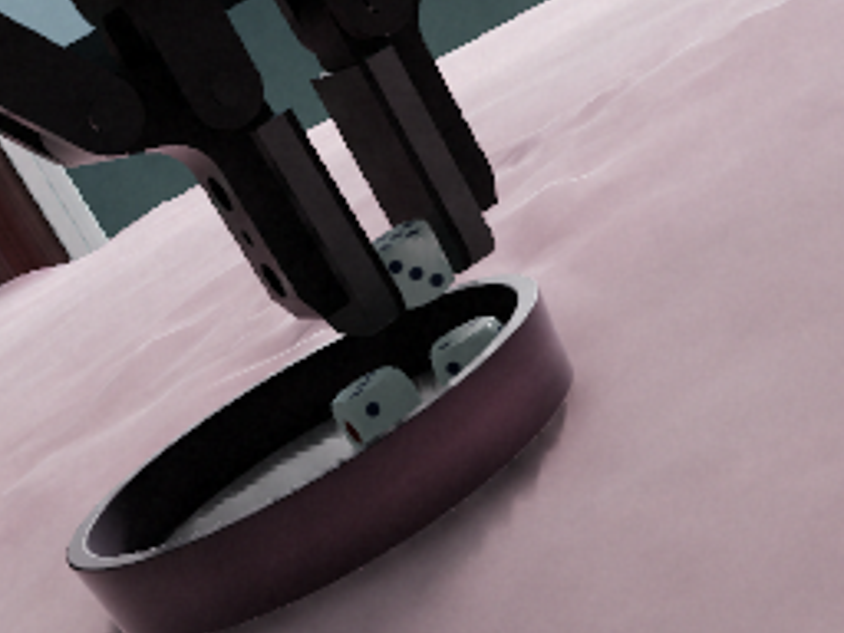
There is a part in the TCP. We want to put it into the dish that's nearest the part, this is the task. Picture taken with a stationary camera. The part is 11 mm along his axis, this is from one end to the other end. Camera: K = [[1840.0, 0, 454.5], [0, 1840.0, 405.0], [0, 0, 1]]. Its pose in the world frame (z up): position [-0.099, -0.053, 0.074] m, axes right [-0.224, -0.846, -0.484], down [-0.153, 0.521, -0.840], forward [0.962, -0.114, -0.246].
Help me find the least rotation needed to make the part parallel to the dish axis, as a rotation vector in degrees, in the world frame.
[-1, 8, 0]
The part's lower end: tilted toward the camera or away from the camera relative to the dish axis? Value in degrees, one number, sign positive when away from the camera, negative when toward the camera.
+8
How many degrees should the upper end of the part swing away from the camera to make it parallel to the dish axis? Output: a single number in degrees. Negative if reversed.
+8
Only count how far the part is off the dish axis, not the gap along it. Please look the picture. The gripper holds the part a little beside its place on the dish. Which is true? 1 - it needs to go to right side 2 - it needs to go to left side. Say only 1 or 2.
2
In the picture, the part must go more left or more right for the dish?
More left
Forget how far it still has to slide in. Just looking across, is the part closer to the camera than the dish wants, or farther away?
farther away
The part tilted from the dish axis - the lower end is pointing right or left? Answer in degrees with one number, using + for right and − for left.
-2
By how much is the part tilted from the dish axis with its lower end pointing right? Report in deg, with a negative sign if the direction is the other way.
-2
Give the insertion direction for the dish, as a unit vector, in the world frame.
[0.00, 0.00, -1.00]
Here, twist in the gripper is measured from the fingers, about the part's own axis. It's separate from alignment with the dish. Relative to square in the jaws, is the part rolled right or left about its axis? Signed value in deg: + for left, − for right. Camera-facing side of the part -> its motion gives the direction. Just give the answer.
+20
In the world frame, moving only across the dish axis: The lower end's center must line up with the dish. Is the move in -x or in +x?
-x
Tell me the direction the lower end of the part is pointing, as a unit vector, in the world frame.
[0.15, 0.02, -0.99]
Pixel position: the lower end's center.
(425,292)
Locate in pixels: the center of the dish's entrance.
(299,413)
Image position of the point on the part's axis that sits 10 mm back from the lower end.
(398,239)
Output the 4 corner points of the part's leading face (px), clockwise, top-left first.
(391,298), (448,268), (460,286), (400,317)
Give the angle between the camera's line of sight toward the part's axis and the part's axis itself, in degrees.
71
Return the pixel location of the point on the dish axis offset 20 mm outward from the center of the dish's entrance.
(233,302)
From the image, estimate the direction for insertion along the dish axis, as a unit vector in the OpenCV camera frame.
[0.48, 0.84, 0.25]
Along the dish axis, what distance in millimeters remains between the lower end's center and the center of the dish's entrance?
3.6 mm
